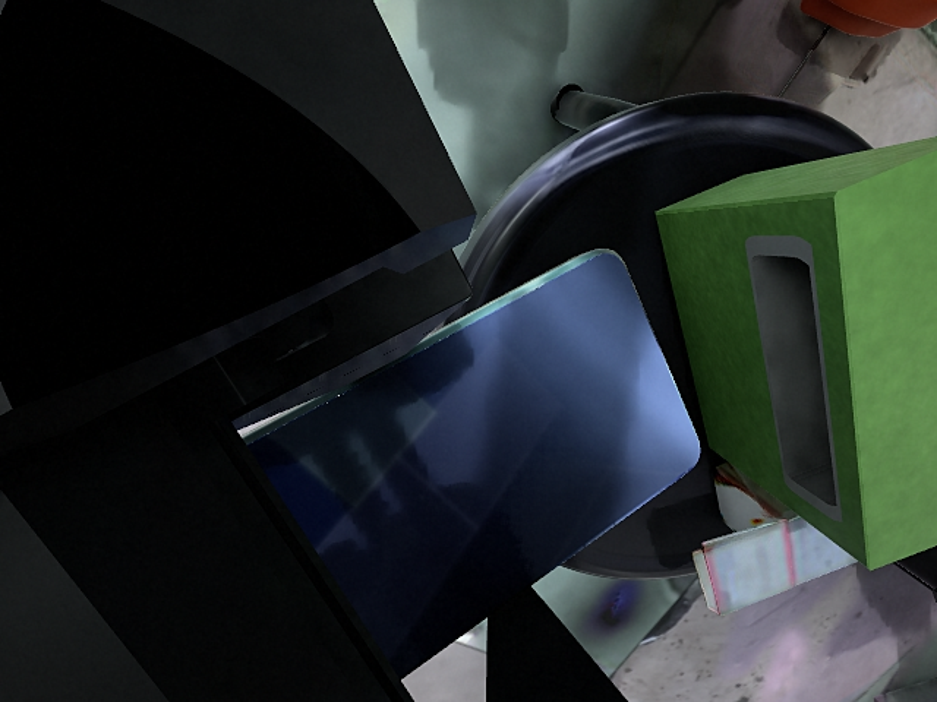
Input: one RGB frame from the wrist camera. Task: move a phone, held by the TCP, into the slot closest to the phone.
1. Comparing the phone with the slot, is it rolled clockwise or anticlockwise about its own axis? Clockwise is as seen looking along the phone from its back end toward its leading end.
anticlockwise
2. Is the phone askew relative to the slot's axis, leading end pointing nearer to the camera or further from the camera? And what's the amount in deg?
11° further
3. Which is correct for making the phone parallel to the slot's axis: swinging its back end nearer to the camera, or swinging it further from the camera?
further
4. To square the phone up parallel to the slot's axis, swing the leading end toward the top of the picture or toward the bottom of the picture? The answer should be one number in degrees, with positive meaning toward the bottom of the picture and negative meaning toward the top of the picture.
10
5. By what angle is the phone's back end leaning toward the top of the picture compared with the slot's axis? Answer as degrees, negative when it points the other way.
-10
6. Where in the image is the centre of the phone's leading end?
(652, 353)
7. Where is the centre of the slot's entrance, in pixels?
(795, 386)
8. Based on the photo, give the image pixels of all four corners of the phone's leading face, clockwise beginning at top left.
(598, 256), (622, 249), (706, 450), (676, 439)
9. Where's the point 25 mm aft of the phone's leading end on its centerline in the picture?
(594, 390)
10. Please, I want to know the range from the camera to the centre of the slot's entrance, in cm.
16.2 cm
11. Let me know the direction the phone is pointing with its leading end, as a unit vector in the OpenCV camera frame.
[0.86, -0.48, 0.20]
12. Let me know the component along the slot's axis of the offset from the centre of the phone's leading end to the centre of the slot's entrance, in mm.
35.1
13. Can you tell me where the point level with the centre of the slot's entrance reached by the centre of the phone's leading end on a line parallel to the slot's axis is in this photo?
(749, 314)
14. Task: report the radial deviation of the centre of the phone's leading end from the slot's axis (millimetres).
26.6
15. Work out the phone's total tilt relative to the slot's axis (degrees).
15
